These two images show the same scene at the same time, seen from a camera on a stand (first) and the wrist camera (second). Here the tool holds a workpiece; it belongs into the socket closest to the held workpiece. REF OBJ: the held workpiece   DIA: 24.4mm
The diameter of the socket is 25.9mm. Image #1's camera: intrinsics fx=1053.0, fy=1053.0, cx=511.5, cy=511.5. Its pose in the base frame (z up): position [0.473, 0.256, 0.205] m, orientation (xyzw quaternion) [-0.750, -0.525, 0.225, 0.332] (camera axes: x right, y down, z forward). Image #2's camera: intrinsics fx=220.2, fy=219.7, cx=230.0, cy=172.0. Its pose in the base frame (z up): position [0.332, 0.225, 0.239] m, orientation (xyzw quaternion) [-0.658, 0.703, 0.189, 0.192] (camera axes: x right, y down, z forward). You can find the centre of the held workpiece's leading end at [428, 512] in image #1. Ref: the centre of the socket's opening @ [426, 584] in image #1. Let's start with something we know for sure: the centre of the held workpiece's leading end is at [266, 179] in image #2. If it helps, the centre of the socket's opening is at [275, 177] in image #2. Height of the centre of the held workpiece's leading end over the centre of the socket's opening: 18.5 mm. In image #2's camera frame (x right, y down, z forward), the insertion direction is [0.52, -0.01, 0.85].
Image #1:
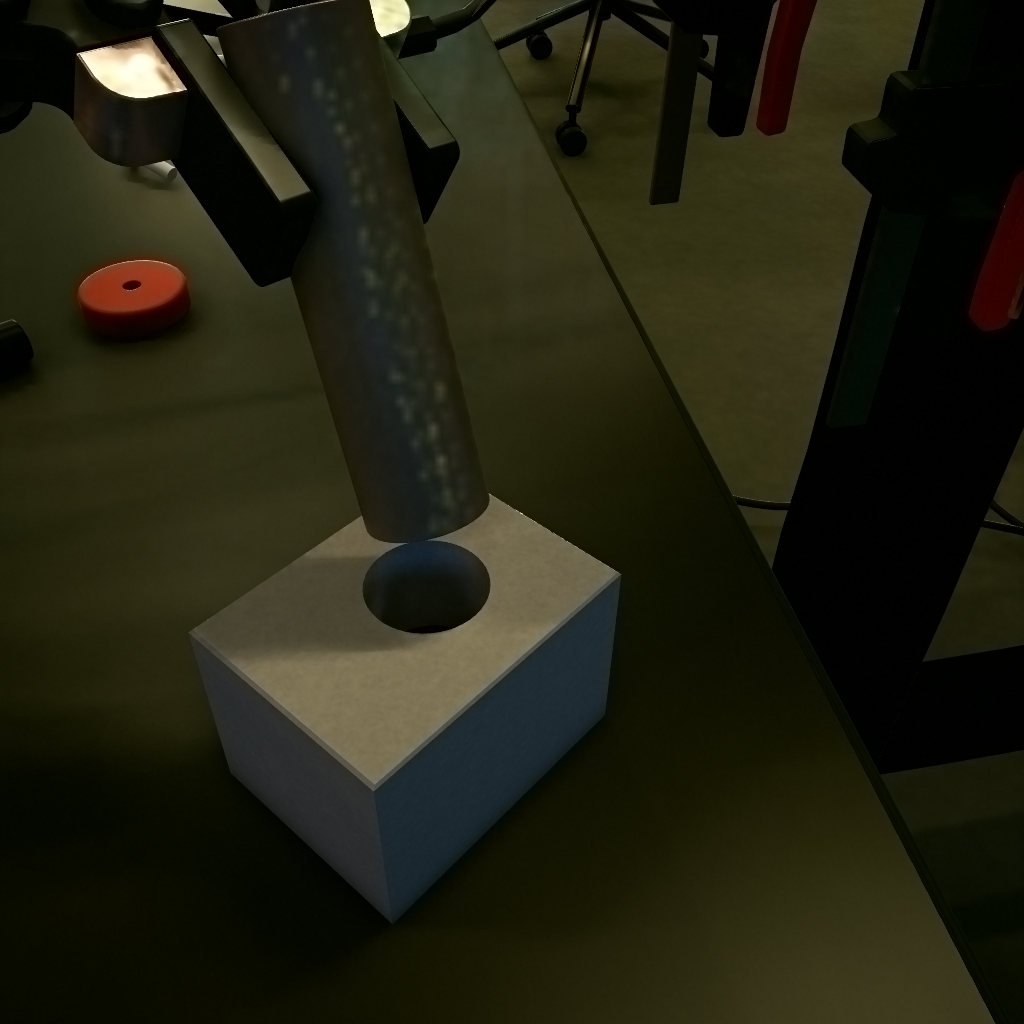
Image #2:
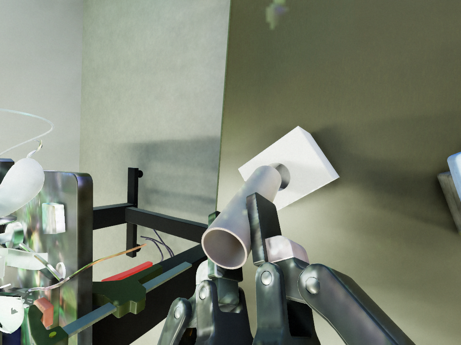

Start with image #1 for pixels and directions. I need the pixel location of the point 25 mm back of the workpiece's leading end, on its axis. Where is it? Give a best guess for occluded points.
[395, 391]

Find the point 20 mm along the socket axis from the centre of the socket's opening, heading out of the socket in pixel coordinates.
[422, 512]

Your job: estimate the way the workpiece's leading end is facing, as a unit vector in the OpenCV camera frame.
[0.21, 0.88, 0.42]

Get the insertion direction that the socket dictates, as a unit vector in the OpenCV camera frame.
[-0.01, 0.73, 0.68]

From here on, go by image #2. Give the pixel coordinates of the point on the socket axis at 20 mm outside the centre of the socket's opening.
[267, 177]

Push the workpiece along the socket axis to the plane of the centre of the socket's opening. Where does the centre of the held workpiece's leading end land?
[274, 178]

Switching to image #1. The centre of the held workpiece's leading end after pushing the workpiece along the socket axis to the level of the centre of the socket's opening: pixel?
[432, 579]

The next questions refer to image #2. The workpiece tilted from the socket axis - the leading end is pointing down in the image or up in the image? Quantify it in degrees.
21° up

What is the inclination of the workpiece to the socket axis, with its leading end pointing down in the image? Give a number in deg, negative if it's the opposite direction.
-21

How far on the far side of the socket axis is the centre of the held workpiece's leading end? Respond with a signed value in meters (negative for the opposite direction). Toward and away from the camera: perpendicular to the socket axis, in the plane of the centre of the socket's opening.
0.002

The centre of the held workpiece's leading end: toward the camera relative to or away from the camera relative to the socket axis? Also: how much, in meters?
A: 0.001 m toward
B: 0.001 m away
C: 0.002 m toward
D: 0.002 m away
D

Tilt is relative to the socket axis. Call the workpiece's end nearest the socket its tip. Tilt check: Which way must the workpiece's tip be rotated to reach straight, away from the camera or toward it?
The tip must be rotated 5° toward the camera.

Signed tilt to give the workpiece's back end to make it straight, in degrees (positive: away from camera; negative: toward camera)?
+5°

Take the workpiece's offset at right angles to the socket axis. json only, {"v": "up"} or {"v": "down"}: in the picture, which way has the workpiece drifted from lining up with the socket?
{"v": "down"}

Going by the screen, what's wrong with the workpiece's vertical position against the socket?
It's low

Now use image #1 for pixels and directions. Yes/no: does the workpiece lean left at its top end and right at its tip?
yes

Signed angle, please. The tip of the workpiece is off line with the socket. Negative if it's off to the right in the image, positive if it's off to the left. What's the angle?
-11°
